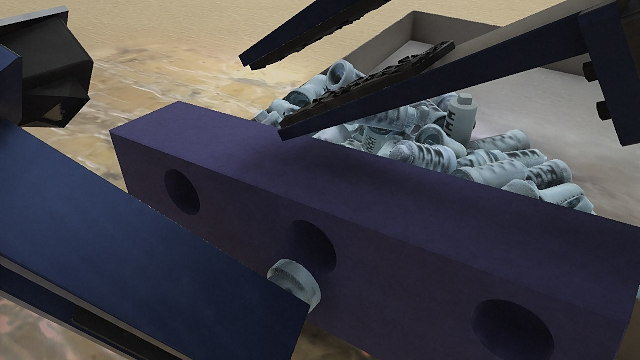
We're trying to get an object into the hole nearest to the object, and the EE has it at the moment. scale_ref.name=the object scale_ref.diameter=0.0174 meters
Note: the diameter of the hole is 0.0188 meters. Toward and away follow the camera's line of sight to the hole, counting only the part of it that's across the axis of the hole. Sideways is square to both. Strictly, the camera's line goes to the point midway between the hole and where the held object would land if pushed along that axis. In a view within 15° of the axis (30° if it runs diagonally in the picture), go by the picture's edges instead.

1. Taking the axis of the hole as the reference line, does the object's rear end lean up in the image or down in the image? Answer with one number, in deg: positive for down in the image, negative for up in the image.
2
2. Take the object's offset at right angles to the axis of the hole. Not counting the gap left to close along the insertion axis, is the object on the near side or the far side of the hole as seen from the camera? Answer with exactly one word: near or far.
far
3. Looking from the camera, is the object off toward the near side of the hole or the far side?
Far side
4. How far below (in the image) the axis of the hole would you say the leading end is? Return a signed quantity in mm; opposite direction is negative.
5
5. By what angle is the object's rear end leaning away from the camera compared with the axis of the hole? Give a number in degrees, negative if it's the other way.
4
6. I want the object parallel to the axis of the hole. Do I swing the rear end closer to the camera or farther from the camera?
closer
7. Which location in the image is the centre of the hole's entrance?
[310, 247]
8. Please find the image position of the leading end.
[298, 281]
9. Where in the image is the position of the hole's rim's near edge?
[324, 233]
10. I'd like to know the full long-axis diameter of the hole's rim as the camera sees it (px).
64 px
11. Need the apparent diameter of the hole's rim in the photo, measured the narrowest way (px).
38 px
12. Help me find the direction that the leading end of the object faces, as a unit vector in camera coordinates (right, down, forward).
[0.60, -0.51, 0.62]
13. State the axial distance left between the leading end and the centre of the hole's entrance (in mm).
3 mm
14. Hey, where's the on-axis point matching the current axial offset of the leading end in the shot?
[303, 253]
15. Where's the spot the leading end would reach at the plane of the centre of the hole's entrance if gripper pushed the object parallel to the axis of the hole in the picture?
[304, 275]
